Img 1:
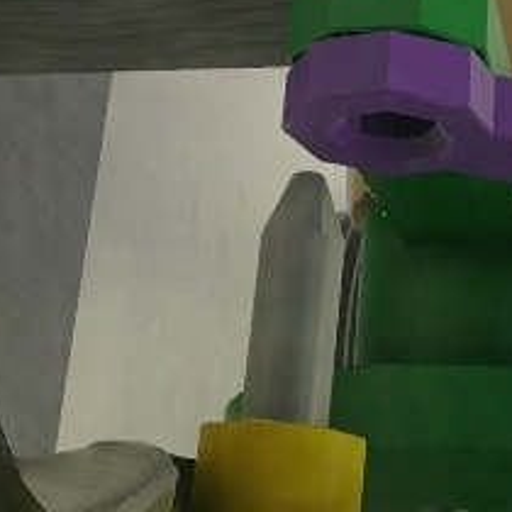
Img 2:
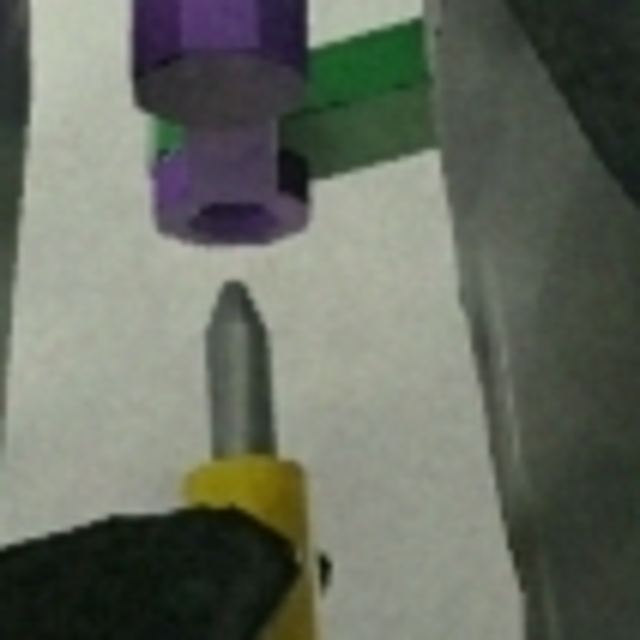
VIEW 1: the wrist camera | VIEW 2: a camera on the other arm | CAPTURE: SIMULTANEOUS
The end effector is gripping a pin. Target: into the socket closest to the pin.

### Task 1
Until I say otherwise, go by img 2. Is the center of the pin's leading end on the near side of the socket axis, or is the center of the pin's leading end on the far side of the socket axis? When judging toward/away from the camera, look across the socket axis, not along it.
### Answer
far side
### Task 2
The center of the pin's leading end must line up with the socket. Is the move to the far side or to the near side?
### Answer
near side
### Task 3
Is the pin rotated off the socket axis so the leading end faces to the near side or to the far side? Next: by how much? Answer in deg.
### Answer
0°
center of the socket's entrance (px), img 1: (390, 136)
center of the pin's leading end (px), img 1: (309, 174)
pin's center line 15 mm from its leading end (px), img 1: (291, 348)
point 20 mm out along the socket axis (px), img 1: (375, 359)
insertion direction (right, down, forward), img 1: [0.06, -0.90, 0.44]
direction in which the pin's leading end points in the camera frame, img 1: [0.08, -0.91, 0.42]
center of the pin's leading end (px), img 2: (233, 282)
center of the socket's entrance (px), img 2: (232, 219)
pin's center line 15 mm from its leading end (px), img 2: (241, 409)
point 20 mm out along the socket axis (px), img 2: (238, 390)
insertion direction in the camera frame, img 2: [-0.04, -0.86, 0.51]
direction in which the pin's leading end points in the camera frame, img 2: [-0.07, -0.86, 0.51]
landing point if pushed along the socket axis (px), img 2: (232, 242)
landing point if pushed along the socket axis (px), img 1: (314, 120)
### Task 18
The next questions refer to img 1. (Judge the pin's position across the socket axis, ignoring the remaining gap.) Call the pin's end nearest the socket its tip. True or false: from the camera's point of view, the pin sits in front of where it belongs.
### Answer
True
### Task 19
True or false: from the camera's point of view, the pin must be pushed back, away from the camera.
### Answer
True
